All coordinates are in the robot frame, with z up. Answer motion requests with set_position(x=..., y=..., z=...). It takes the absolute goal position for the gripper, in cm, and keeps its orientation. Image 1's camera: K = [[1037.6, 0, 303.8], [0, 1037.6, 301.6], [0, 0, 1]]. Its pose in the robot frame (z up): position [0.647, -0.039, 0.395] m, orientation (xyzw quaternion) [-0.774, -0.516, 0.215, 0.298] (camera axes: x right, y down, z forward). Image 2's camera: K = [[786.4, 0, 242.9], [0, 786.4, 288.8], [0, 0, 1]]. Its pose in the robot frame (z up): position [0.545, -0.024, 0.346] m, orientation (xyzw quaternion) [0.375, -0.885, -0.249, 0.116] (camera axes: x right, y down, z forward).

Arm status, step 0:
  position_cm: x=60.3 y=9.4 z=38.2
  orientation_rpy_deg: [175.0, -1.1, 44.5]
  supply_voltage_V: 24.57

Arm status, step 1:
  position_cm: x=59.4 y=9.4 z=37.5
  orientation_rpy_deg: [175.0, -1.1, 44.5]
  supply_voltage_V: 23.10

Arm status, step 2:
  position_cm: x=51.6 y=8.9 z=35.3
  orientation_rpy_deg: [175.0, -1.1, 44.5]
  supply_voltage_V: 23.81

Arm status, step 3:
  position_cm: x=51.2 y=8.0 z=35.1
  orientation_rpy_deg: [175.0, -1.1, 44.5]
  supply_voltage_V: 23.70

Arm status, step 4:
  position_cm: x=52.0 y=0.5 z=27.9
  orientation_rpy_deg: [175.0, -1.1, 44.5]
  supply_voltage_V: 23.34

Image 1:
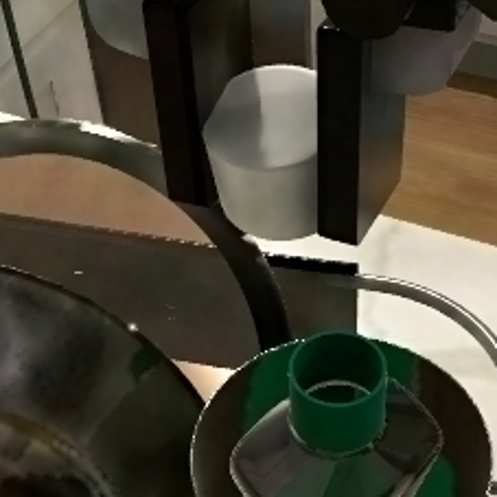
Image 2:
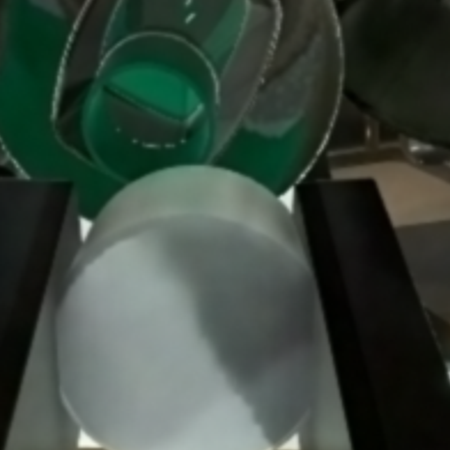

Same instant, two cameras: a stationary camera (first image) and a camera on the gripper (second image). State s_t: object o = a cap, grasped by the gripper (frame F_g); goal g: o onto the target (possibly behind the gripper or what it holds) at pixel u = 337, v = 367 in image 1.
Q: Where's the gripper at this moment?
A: x=52.0 y=0.5 z=27.9
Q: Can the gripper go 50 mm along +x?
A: set_position(x=57.0, y=0.5, z=27.9)
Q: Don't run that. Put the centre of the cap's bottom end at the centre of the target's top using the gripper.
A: set_position(x=52.5, y=1.2, z=23.3)
